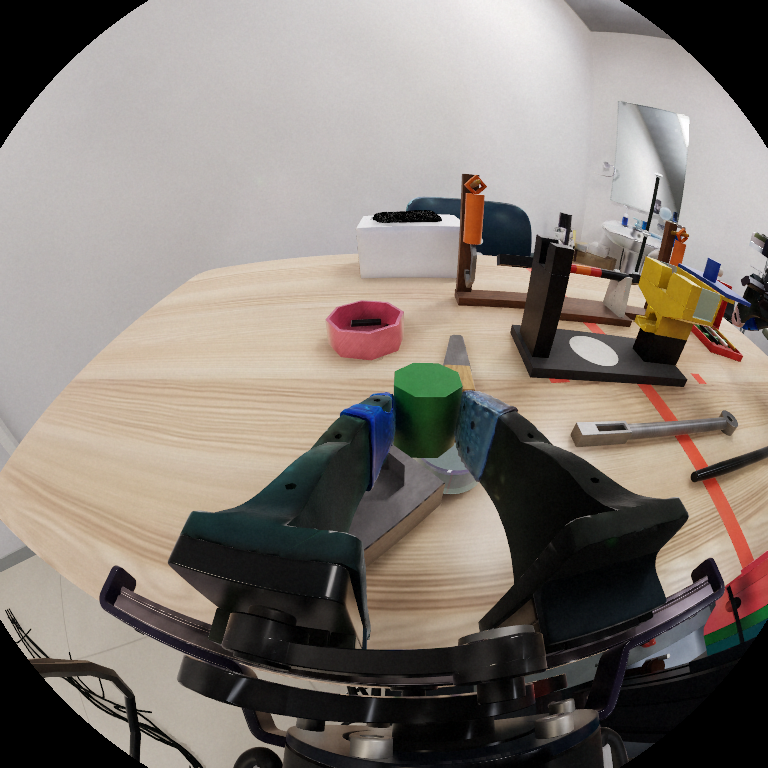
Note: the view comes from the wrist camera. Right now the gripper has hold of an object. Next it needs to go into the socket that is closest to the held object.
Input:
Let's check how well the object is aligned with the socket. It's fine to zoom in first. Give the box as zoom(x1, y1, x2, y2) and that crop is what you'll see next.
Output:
zoom(280, 340, 530, 590)
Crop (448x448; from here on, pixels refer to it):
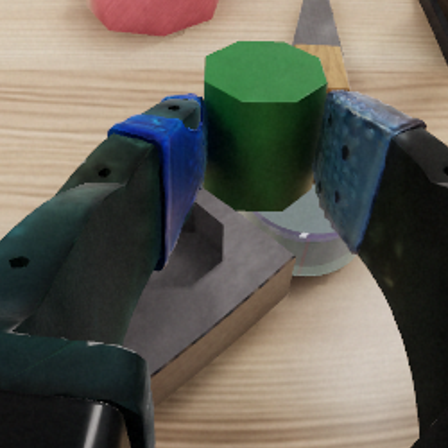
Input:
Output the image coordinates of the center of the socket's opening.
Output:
[169, 241]
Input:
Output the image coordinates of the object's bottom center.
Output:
[256, 175]
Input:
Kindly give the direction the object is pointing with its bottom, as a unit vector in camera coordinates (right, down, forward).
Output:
[0.01, 0.85, 0.52]
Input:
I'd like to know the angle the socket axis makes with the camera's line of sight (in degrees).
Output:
35.3 degrees
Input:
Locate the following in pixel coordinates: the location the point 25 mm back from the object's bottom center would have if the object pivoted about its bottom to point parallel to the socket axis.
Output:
[263, 89]
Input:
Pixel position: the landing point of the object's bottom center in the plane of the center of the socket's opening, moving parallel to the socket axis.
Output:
[249, 249]
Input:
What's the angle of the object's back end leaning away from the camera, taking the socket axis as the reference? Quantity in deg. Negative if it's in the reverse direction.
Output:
6.8
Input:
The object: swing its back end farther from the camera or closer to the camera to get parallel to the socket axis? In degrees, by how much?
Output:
closer, 6.8 degrees
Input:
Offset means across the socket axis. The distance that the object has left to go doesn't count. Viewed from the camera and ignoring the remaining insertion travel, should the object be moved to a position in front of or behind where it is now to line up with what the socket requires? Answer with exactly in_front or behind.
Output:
behind
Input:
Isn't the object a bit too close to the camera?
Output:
Yes
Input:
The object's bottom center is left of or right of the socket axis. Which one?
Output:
right
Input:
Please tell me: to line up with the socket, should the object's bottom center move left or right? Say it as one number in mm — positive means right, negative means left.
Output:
-21.5
